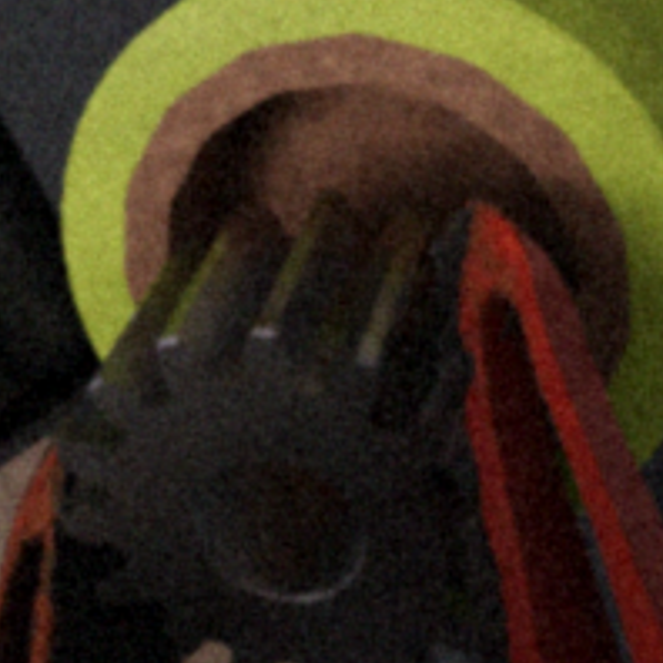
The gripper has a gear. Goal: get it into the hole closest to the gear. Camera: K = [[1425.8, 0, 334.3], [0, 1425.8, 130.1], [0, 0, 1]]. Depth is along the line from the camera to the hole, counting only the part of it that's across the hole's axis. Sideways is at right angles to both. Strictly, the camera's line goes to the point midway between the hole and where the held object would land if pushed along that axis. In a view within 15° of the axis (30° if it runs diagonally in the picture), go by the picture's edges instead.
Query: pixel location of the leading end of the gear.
[338, 367]
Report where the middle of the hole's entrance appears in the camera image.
[365, 282]
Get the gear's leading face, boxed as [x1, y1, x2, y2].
[146, 187, 541, 526]
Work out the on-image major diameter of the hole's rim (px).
425
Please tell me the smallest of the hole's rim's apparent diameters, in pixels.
362
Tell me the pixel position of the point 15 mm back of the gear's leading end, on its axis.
[305, 458]
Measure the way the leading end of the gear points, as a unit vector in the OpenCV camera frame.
[0.21, -0.43, 0.88]
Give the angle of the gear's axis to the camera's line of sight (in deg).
37
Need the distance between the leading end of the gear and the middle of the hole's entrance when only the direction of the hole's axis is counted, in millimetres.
2
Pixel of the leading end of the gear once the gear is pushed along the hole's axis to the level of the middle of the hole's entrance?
[342, 358]
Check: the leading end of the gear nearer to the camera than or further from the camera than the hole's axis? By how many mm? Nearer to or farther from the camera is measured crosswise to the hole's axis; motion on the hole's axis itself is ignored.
10 mm further
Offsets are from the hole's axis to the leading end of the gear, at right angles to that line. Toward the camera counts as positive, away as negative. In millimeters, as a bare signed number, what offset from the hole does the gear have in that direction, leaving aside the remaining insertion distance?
-10
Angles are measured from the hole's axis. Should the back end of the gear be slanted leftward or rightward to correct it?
It should be slanted leftward.
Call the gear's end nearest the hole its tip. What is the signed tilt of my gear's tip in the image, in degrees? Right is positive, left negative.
-4°
